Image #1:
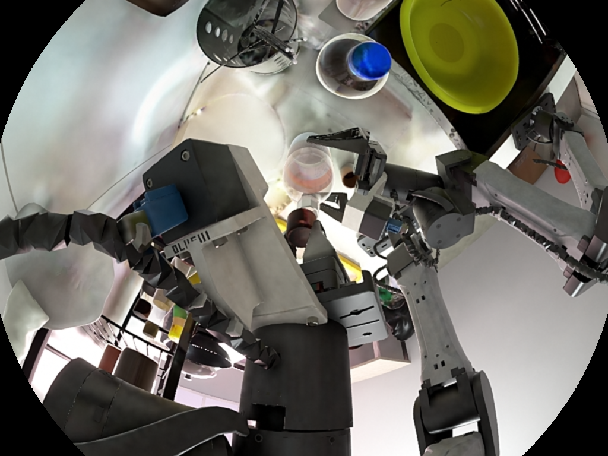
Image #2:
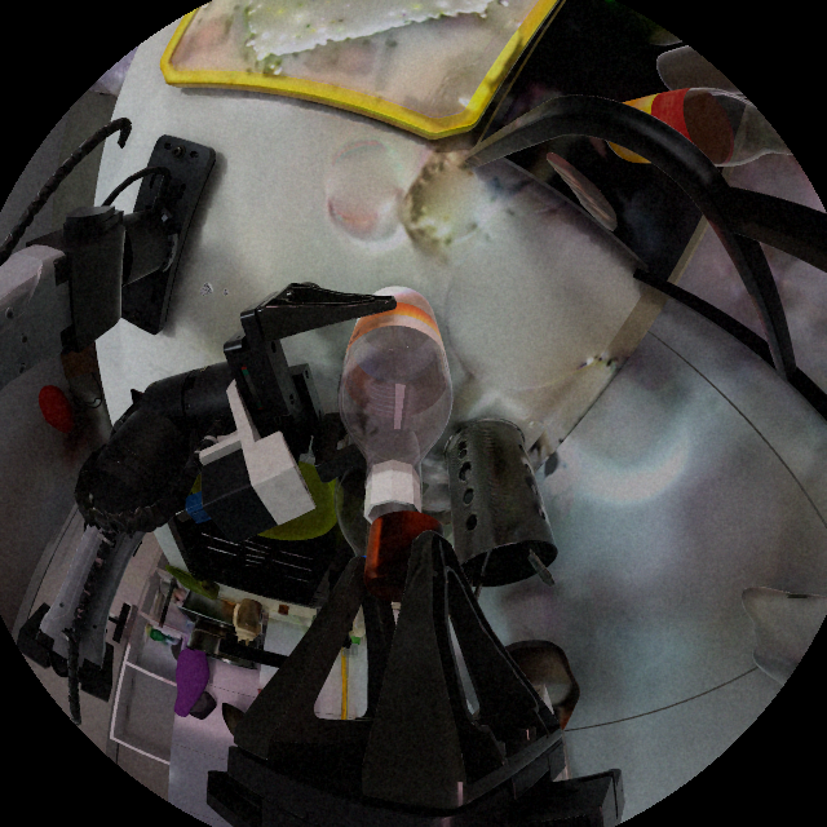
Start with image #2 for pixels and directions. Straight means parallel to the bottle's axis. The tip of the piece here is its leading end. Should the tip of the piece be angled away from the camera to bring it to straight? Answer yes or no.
no
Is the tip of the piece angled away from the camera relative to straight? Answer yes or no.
yes
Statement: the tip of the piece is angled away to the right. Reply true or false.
true
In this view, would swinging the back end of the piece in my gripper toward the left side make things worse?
Yes
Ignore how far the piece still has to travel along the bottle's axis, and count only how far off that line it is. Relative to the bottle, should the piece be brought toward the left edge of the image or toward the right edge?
It should be brought toward the left edge.
